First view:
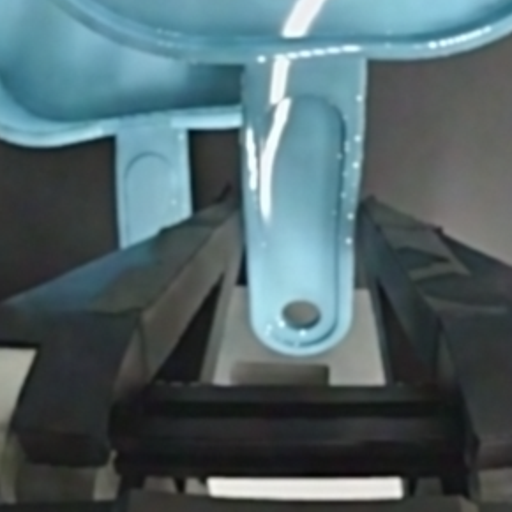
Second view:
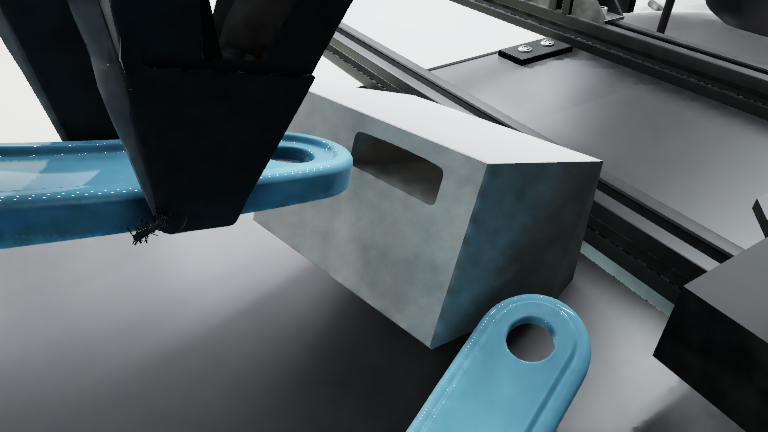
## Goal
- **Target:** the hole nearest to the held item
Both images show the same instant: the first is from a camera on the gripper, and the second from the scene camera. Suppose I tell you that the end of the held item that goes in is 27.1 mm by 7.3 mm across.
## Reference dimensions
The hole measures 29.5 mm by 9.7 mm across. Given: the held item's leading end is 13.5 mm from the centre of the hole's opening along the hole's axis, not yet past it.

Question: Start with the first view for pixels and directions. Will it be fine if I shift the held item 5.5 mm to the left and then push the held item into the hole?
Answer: No. Tilt the held item's tail end 4 degrees nearer to the camera, pivoting on its leading end. Then make that move, and slide it straight in.

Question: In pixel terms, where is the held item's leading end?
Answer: (298, 347)

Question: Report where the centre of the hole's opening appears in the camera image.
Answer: (279, 375)

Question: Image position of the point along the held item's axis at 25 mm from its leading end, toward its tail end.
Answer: (300, 278)

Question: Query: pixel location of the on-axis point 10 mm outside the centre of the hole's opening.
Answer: (279, 353)

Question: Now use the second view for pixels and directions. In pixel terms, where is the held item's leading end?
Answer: (337, 156)

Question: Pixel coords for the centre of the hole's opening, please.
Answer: (393, 165)

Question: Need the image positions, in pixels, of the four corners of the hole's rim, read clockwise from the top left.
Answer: (356, 128), (445, 167), (434, 207), (348, 164)

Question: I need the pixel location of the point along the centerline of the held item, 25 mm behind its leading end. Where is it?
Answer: (239, 166)

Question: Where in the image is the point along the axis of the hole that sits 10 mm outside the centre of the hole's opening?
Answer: (363, 165)

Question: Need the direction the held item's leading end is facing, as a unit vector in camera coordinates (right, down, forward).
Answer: [0.70, -0.15, 0.70]

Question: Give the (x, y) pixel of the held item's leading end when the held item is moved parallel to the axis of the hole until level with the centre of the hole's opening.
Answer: (377, 156)

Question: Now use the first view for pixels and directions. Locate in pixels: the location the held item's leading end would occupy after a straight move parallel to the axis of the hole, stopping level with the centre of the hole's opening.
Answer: (298, 376)

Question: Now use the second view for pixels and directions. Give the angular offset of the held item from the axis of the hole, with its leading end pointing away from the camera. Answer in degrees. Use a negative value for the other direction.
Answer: -2
